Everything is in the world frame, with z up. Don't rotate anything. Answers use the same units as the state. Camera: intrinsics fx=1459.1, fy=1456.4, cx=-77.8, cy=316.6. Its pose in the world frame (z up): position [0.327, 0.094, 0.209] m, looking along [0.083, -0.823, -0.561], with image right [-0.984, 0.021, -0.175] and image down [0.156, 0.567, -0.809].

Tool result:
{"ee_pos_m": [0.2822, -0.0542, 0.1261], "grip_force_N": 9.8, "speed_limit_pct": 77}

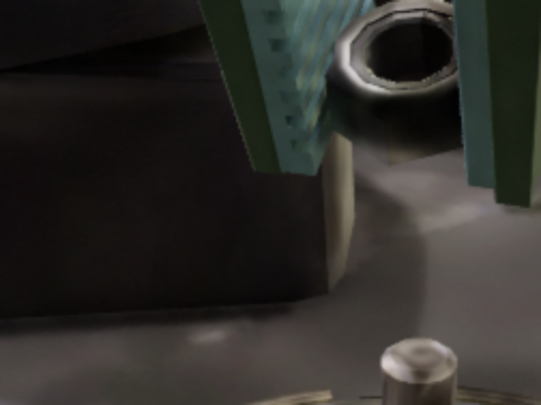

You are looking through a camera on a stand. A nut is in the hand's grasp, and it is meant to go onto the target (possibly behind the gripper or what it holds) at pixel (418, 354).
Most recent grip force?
9.8 N

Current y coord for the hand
-0.0542

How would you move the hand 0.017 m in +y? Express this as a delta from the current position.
[0.0000, 0.0170, 0.0000]

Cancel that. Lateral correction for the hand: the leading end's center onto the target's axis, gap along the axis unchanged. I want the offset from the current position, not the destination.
[-0.0010, 0.0006, 0.0000]
